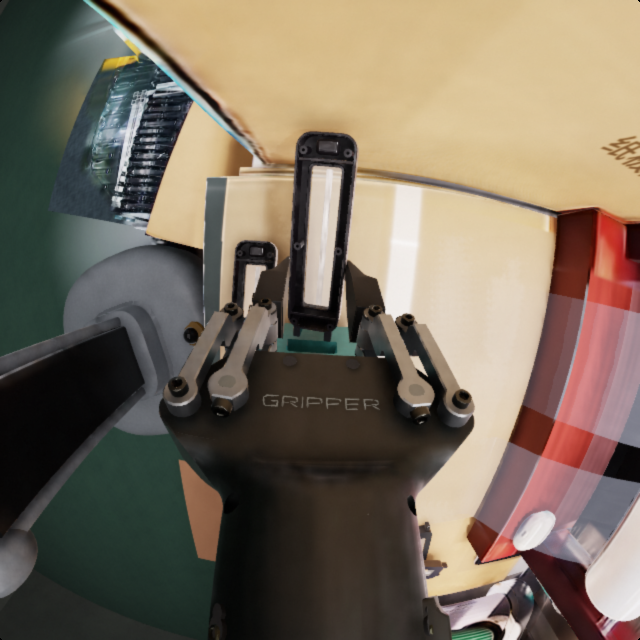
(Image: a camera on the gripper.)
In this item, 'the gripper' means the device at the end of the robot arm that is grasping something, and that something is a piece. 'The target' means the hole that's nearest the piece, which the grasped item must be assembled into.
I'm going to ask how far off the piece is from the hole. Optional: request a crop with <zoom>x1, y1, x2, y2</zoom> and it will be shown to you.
<zoom>200, 160, 420, 380</zoom>
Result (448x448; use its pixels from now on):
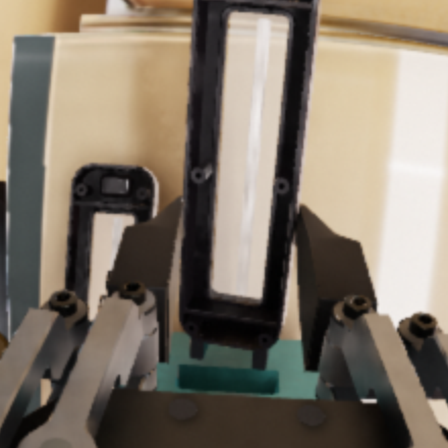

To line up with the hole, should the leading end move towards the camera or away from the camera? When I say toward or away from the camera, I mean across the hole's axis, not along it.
Towards

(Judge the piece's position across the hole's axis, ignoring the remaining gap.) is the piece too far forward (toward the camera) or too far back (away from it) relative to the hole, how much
too far back, 5.2 mm

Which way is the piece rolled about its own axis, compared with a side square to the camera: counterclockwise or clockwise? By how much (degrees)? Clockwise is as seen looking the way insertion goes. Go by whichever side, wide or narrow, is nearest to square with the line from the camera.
9 degrees clockwise

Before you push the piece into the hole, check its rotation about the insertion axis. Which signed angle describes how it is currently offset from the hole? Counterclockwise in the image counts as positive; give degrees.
-11°

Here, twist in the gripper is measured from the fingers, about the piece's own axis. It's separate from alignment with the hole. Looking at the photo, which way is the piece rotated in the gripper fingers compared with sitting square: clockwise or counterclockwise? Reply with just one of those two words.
clockwise

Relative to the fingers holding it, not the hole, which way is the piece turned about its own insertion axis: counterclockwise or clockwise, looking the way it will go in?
Clockwise

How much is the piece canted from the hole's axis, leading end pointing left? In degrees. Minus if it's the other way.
0

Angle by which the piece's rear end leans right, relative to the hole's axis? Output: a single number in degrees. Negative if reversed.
0

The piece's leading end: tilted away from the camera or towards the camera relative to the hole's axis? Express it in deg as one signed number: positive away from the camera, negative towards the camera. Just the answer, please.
0

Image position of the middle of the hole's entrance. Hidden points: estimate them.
[227, 379]

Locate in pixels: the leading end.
[229, 358]

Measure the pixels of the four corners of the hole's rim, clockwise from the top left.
[178, 364], [278, 370], [279, 395], [174, 388]

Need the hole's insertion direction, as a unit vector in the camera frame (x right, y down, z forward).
[-0.07, 0.86, 0.50]

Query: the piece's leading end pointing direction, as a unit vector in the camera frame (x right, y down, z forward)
[-0.08, 0.86, 0.50]

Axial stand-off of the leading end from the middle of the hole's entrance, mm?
4.5 mm

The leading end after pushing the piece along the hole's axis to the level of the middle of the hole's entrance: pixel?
[228, 370]

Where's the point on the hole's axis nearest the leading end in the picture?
[228, 367]
